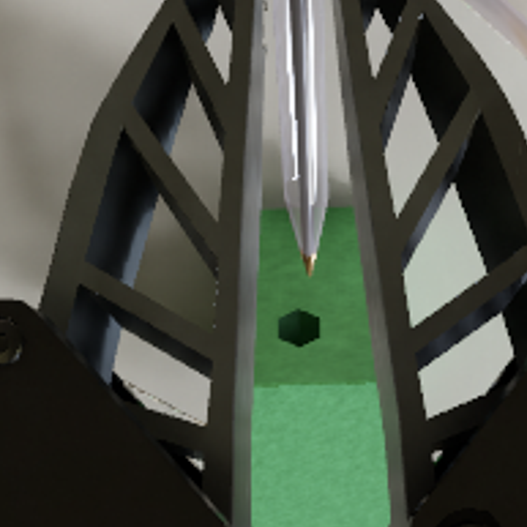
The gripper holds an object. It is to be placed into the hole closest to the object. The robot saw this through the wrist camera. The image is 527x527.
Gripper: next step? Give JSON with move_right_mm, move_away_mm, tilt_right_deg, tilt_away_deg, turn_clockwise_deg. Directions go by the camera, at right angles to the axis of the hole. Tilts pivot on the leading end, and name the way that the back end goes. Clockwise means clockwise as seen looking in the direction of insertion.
{"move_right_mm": -2.2, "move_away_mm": 1.8, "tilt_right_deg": 0, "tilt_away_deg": 1, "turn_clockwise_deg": 0}

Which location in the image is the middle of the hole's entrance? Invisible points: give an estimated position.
(298, 327)

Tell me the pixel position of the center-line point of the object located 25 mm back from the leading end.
(305, 165)

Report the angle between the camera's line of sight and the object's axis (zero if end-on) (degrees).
40.7

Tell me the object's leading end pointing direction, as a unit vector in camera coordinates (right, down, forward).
[0.04, 0.78, 0.62]

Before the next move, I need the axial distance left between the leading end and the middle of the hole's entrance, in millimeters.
15.7

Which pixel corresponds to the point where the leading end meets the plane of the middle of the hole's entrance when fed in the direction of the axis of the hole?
(311, 335)

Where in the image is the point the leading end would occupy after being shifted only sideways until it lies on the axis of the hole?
(295, 267)

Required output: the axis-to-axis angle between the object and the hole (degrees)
0.8
